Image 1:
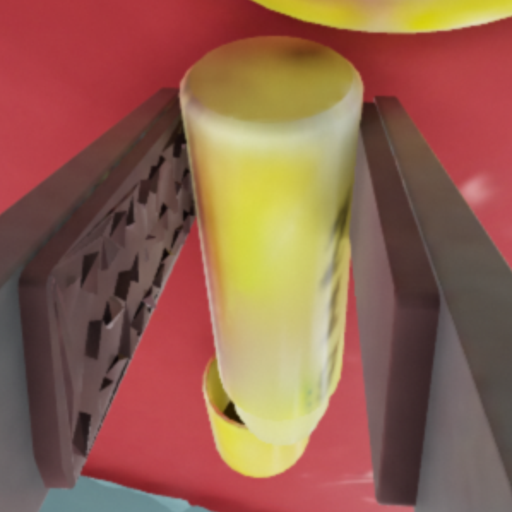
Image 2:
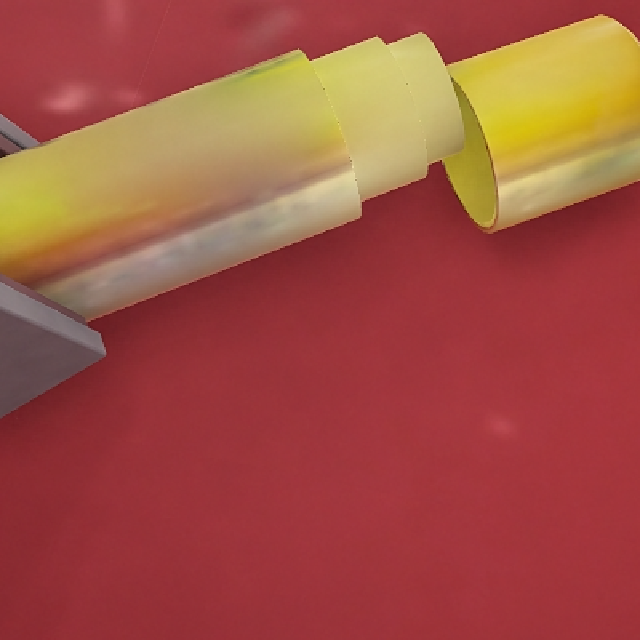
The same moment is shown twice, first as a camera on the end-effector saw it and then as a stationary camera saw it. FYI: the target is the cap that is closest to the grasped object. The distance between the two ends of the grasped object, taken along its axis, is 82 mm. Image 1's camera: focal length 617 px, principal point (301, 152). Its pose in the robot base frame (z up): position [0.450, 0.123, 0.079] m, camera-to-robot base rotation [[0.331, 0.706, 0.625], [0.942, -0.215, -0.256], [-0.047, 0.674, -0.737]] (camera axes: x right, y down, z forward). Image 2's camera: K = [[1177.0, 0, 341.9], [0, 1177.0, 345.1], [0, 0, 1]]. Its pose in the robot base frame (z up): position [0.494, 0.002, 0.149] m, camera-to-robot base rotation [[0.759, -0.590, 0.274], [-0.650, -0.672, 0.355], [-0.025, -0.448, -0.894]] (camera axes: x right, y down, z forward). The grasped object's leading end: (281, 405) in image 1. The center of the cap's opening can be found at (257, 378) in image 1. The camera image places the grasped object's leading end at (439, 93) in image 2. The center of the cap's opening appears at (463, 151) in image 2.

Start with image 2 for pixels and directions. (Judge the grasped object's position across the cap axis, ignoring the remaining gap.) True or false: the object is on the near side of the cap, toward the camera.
True
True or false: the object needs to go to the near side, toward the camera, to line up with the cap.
False
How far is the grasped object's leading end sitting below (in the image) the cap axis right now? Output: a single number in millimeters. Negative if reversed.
-9
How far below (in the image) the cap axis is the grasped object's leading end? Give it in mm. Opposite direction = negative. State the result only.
-9
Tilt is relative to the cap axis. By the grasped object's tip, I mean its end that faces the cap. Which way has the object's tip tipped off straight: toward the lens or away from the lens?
Toward the lens, by 3°.
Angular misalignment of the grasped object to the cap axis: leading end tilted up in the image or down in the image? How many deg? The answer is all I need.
Up, 2°
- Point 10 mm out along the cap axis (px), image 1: (254, 355)
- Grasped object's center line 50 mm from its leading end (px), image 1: (276, 245)
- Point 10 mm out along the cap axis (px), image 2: (397, 174)
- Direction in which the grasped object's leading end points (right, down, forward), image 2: [0.93, -0.36, 0.08]
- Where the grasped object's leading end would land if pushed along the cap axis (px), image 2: (448, 90)
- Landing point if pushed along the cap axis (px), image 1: (282, 408)
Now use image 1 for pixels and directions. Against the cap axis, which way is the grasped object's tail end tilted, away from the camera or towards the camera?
Away
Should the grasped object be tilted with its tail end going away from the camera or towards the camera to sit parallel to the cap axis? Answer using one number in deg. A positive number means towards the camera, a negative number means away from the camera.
4
